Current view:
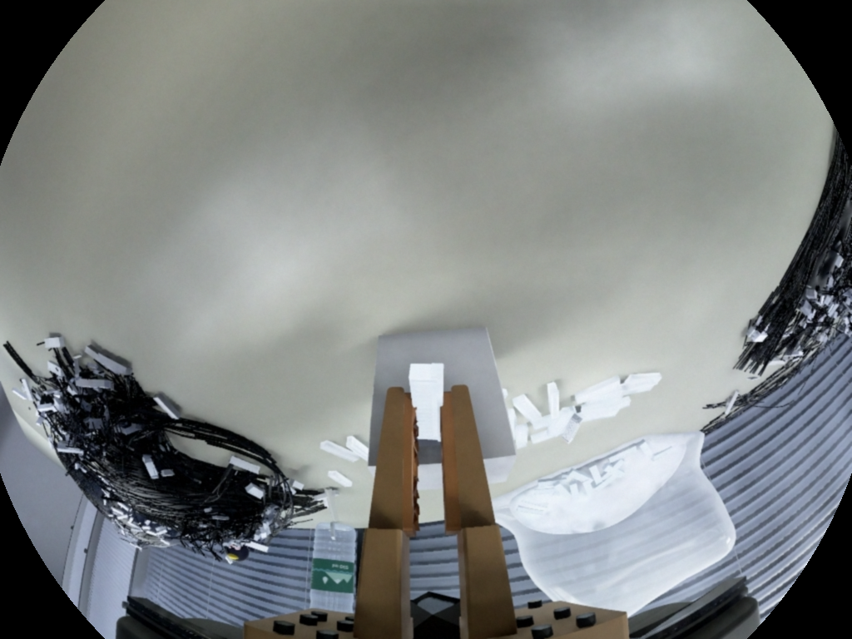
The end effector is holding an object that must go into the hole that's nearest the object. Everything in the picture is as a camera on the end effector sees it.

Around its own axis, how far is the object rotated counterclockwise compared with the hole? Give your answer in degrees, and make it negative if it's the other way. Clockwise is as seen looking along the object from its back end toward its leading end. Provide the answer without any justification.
-6
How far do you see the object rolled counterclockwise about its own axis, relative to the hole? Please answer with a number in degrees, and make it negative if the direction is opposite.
-6
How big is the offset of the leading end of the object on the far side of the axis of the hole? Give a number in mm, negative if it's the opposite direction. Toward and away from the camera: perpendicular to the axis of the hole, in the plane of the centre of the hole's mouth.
-3
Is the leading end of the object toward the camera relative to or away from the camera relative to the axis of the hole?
toward
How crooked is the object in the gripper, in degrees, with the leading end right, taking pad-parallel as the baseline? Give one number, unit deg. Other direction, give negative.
0
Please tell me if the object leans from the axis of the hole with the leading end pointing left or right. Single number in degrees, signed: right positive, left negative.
-2
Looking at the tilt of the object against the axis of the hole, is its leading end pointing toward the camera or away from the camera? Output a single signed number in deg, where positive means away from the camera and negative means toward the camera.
+1
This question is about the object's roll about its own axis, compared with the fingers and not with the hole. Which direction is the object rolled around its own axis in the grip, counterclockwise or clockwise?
clockwise
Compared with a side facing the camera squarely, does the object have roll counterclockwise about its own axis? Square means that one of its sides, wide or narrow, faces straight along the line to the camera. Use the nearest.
no
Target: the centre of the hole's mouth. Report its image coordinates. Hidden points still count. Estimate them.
(424, 436)
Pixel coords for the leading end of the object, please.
(430, 434)
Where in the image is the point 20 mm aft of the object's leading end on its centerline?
(427, 398)
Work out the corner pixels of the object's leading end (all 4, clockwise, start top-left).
(418, 426), (443, 427), (442, 441), (416, 440)
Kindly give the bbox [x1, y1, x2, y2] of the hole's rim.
[409, 426, 440, 447]
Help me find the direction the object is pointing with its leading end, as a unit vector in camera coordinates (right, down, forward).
[0.04, 0.74, 0.67]
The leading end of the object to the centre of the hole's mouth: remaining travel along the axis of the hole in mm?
8 mm
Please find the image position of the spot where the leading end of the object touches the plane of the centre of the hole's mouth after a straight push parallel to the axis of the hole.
(431, 445)
